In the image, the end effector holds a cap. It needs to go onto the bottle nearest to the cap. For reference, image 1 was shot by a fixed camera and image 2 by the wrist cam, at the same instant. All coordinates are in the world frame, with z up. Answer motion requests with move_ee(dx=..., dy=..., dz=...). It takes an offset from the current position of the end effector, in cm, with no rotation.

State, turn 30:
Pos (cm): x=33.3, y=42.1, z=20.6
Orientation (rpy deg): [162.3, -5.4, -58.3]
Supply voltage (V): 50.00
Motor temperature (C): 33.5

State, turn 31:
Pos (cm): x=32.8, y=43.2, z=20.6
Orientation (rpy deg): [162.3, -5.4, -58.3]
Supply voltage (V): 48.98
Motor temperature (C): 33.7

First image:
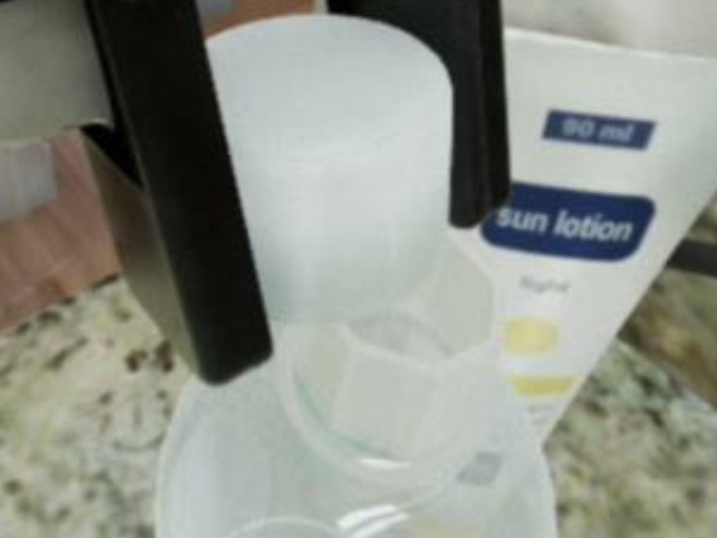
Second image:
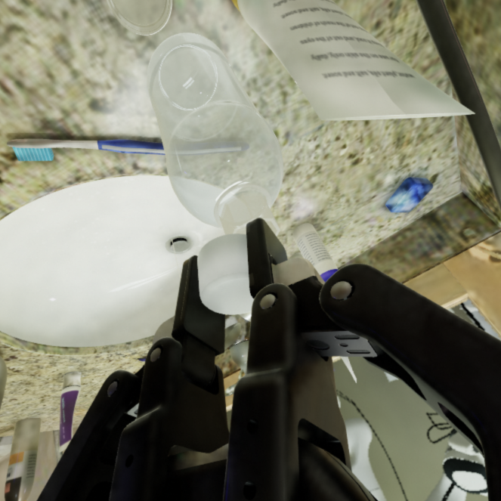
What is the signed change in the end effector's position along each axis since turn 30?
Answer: x=-0.5, y=1.1, z=0.0

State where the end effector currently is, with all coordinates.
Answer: x=32.8, y=43.2, z=20.6

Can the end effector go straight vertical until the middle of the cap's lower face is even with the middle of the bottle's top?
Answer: move_ee(dx=0.0, dy=0.0, dz=-0.9)

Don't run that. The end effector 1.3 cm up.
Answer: move_ee(dx=0.0, dy=0.0, dz=1.3)
